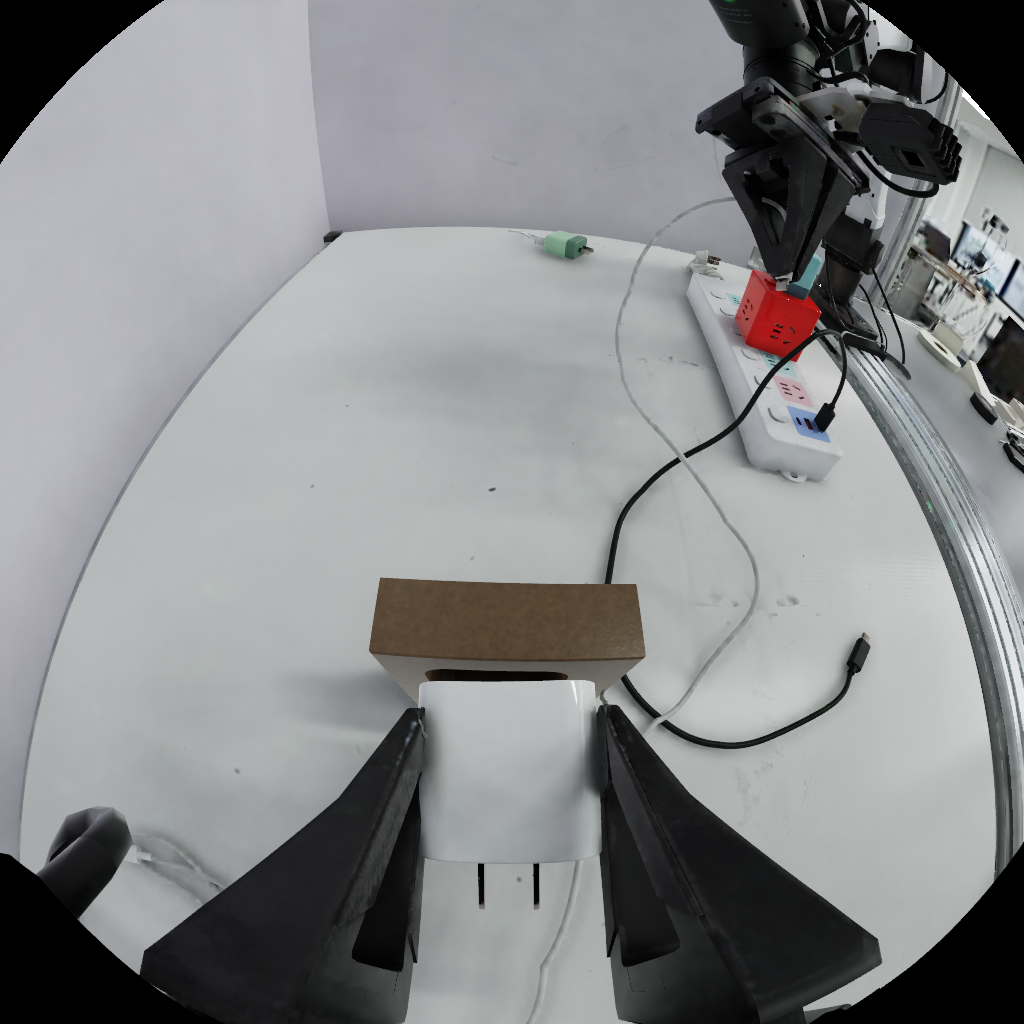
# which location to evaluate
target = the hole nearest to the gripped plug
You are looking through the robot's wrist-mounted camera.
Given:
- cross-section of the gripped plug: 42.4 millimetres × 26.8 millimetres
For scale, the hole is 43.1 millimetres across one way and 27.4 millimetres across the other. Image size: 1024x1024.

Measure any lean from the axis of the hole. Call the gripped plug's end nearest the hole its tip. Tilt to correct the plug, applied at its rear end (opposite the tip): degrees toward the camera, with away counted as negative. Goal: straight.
3°
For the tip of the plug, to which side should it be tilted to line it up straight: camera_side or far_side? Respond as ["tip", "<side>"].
["tip", "far_side"]
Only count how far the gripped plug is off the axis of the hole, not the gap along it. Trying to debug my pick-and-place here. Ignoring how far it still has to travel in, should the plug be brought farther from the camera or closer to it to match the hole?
Farther
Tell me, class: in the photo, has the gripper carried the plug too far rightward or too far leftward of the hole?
It has carried it too far rightward.
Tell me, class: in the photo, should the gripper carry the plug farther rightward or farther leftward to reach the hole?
It should carry it farther leftward.
